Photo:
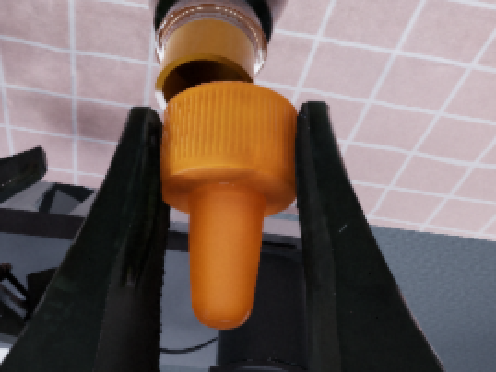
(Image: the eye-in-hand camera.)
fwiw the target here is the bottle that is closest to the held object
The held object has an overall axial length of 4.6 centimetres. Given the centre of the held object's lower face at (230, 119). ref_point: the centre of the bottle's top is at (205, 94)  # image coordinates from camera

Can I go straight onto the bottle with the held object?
No. Tilt the held object's tail end 14.2° towards the camera, pivoting on its leading end. Move the held object 7 mm left and 2 mm away from the camera. Then guide it straight on.
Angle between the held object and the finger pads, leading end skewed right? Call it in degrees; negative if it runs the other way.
0.1
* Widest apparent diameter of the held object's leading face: 135 px
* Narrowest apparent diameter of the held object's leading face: 71 px
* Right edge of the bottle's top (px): (255, 98)
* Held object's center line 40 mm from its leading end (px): (224, 296)
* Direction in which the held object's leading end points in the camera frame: [0.04, -0.86, 0.51]
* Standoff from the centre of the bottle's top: 11 mm
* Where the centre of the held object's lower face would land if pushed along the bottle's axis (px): (232, 89)
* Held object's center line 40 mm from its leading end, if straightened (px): (223, 276)
